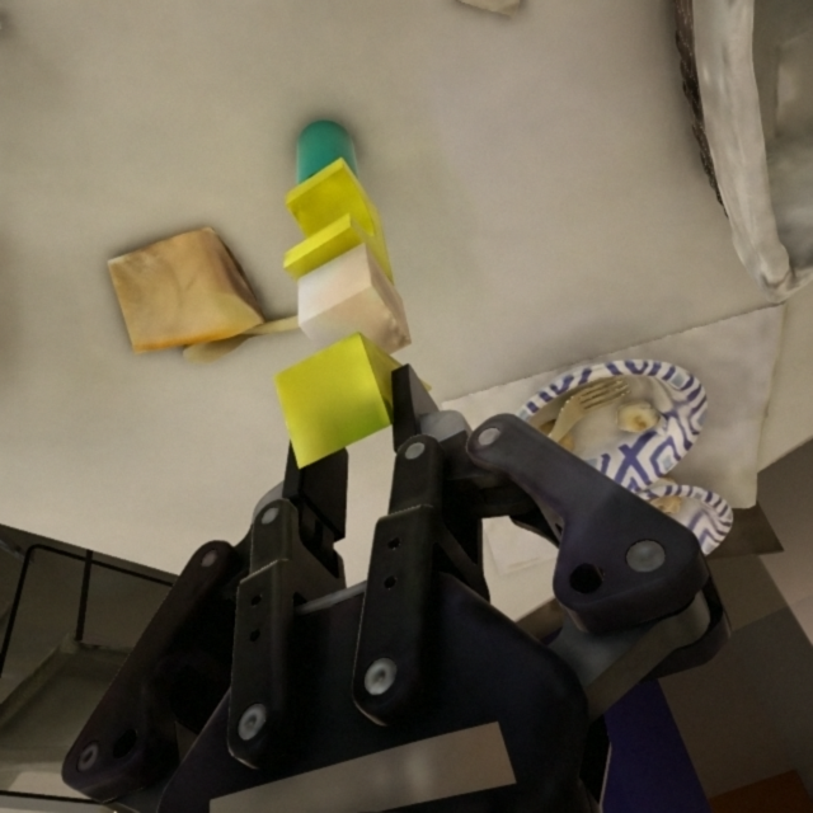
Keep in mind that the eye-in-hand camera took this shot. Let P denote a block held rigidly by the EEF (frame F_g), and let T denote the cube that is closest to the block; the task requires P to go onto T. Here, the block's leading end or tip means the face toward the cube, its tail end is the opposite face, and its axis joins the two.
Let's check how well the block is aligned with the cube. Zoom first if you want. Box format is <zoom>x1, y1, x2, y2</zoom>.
<zoom>160, 250, 470, 560</zoom>
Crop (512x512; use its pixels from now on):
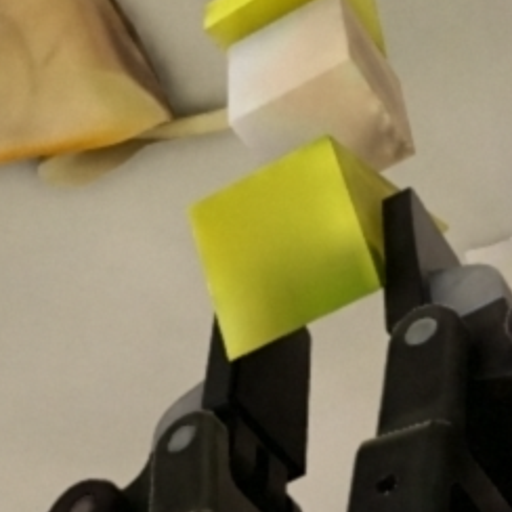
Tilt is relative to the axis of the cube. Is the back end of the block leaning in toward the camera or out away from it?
away
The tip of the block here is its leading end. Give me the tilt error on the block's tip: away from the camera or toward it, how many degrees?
Toward the camera, 24°
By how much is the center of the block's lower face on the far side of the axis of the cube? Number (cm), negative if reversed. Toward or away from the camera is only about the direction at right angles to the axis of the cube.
+0.68
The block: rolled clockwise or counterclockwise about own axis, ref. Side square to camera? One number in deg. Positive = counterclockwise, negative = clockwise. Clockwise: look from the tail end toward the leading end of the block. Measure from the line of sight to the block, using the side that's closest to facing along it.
+19
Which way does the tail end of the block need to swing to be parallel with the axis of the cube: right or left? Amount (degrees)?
left, 11°
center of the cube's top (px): [324, 140]
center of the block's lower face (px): [332, 218]
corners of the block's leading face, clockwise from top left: [185, 208], [328, 133], [448, 225], [335, 280]
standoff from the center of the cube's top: 1.66 cm
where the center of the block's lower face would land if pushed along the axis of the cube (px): [326, 166]
